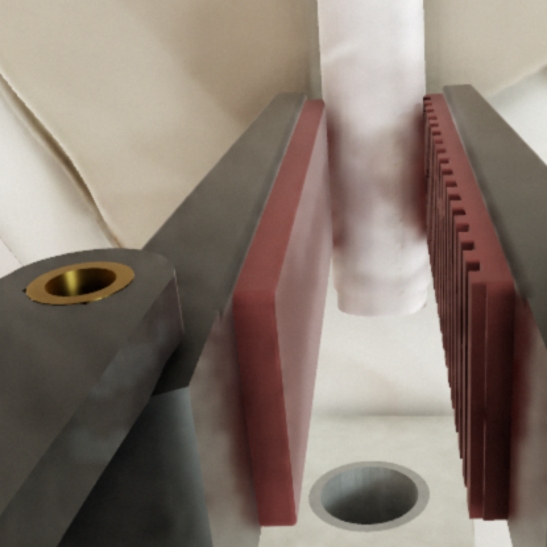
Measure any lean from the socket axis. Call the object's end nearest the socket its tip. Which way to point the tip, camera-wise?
Away from the camera.
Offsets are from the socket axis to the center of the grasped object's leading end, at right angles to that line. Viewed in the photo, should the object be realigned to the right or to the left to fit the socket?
Left
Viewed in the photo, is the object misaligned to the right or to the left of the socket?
Right
